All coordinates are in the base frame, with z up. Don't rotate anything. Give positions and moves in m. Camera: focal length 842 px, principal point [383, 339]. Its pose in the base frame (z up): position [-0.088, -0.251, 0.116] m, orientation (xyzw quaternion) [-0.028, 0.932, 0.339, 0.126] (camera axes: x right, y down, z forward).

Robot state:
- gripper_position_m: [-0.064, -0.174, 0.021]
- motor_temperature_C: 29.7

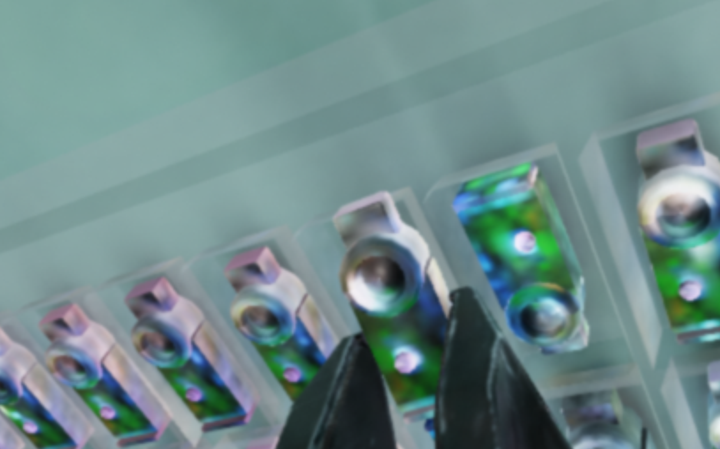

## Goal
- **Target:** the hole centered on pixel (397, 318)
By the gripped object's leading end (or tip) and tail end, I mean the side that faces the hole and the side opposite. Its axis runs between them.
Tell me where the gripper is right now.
[-0.064, -0.174, 0.021]
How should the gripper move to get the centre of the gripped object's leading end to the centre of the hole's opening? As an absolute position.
[-0.060, -0.162, 0.012]
